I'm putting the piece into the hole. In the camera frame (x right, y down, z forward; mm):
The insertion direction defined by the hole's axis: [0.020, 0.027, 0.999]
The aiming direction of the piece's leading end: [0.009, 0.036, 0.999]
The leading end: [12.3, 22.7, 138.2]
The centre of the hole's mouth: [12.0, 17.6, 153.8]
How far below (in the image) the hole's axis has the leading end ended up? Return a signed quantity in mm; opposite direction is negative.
5.5

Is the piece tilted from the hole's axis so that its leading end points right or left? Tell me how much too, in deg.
Left, 1°

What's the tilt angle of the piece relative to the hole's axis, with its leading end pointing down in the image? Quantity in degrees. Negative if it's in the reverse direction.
0

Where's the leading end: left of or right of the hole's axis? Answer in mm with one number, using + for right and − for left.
0.6
